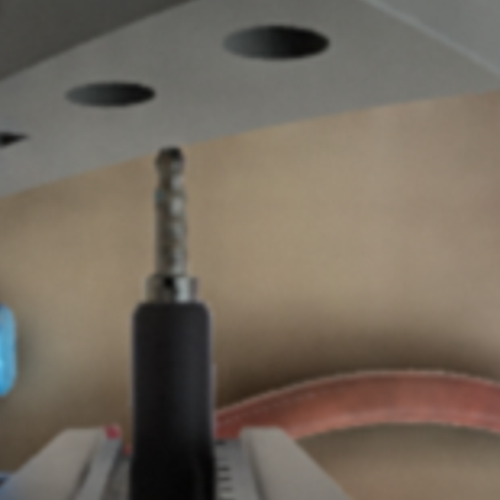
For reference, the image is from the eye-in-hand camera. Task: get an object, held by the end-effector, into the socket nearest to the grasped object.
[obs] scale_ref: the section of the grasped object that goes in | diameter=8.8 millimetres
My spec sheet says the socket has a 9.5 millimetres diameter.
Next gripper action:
Tilt the object's back end 4 degrees nearer to the camera, pivoting on its leading end. Move the object 6.2 mm to the left and 1.4 mm nearer to the camera. Then push it straight in.
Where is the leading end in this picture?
(170, 147)
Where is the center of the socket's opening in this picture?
(110, 95)
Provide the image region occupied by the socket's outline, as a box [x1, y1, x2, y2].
[65, 82, 155, 106]
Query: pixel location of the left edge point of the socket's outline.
(64, 97)
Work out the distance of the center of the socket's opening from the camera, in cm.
10.2 cm
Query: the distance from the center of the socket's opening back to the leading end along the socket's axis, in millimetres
5.8
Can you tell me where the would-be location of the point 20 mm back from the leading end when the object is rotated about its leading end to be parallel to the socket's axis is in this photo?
(172, 327)
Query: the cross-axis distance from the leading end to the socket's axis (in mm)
6.4
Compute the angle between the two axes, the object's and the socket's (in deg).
4
